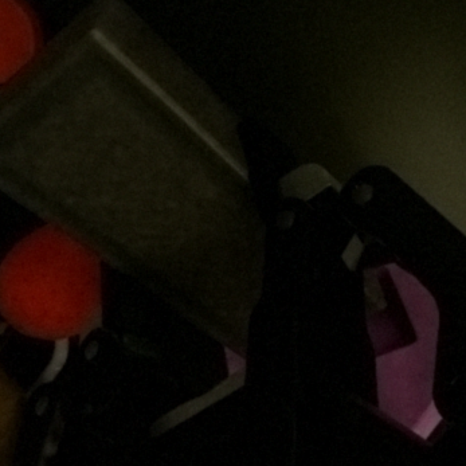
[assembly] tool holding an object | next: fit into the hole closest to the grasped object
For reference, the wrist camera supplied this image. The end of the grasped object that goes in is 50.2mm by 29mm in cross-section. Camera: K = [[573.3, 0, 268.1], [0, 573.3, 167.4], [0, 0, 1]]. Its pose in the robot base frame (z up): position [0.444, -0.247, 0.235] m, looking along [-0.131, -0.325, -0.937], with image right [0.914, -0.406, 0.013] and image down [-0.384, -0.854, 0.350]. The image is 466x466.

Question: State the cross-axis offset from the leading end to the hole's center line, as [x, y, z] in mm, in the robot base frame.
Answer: [1.5, -1.2, 2.3]
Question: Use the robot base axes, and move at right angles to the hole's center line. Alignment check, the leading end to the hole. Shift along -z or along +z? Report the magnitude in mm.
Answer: 2.3 mm +z
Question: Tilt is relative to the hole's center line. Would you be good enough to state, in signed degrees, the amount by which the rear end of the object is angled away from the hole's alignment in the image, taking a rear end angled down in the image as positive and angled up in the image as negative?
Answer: -10°
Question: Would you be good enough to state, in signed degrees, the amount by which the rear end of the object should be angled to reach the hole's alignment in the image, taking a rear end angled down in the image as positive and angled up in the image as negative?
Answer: +10°
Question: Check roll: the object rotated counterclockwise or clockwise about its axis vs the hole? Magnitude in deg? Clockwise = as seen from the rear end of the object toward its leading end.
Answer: 1° counterclockwise
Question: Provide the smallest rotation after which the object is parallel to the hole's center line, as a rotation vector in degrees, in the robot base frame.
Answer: [14, 7, -14]
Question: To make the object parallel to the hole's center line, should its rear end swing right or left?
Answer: Right
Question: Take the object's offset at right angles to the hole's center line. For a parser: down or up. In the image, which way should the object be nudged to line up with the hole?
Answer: down
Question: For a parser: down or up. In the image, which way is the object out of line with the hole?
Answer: up
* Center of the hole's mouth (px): (333, 327)
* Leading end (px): (320, 312)
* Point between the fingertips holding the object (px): (193, 181)
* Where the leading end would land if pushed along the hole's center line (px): (327, 322)
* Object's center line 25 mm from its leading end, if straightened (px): (298, 281)
